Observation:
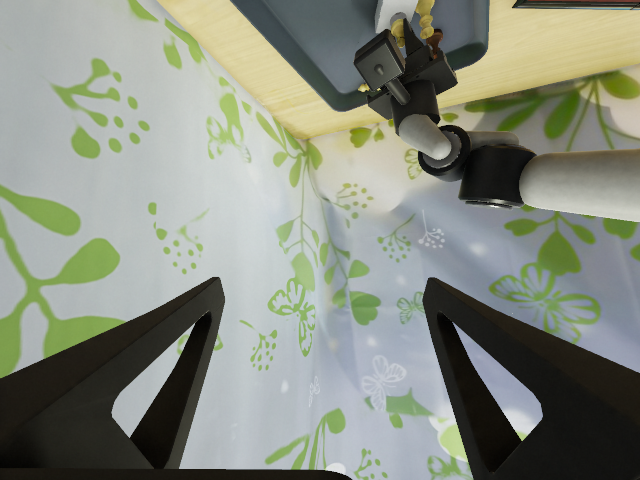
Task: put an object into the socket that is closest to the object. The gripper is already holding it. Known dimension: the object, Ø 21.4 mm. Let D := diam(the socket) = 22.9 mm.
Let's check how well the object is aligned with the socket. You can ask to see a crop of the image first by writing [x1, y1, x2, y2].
[350, 0, 450, 100]
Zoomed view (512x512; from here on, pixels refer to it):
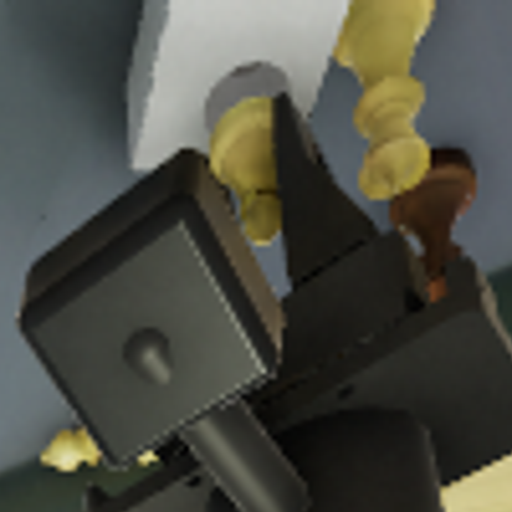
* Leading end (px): (247, 135)
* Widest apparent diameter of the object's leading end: 93 px
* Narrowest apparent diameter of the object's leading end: 64 px
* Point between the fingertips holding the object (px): (248, 138)
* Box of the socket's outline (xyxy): [203, 62, 290, 142]
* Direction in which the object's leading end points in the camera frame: [-0.10, -0.98, 0.19]
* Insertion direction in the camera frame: [-0.02, -0.99, 0.13]
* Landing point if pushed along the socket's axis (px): (245, 102)
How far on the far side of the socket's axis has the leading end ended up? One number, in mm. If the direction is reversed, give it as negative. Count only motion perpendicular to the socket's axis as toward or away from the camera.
0
